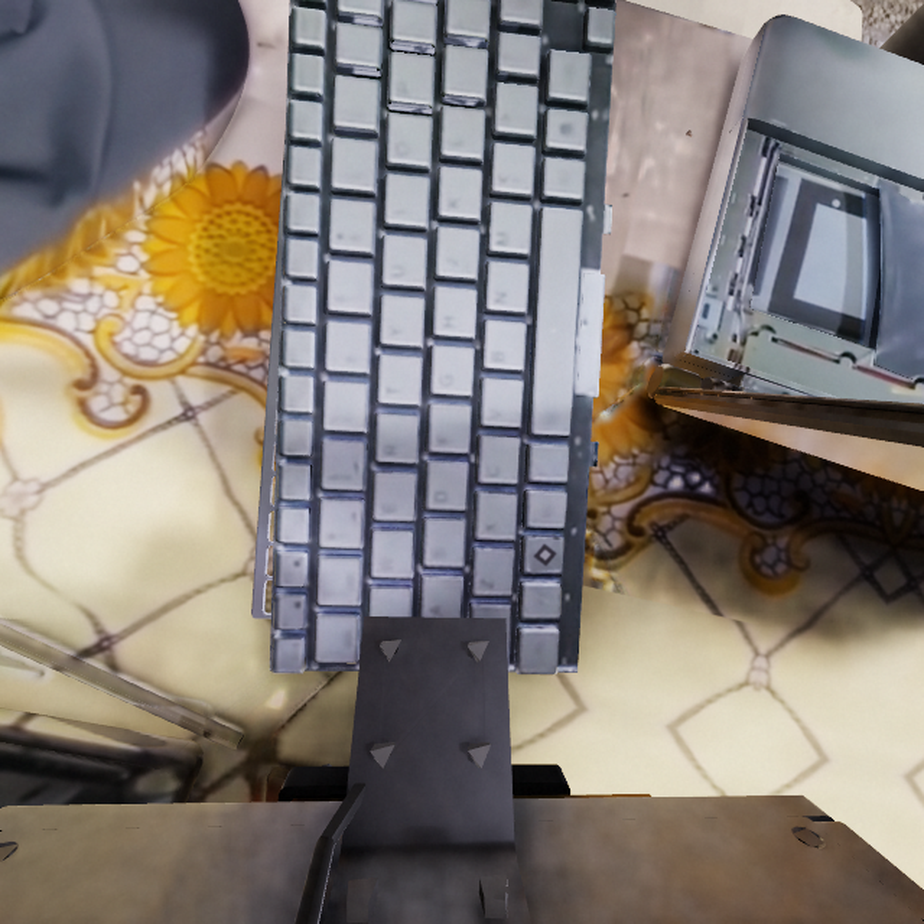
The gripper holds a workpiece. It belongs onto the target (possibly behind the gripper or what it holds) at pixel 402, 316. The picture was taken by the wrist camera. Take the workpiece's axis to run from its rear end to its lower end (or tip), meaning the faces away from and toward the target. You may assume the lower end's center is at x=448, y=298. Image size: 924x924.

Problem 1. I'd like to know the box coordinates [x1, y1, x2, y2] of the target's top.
[249, 34, 532, 622]

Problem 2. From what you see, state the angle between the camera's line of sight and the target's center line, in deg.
24 degrees

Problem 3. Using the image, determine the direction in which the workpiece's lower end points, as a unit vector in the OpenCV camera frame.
[-0.08, -0.04, 1.00]

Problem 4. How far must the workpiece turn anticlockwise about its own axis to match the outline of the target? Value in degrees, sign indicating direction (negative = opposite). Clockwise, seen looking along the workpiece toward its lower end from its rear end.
0

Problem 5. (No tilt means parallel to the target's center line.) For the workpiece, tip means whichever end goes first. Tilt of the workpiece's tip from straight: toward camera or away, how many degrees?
Away, 7°

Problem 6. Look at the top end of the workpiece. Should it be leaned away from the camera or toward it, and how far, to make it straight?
Away from the camera, 7 degrees

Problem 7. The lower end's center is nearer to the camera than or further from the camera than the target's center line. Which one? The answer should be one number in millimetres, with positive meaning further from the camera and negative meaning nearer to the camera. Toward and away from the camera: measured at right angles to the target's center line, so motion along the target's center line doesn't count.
-13.5

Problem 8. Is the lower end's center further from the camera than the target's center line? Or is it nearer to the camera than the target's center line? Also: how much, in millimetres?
nearer, 13.5 mm

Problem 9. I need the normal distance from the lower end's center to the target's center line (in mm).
22.3 mm
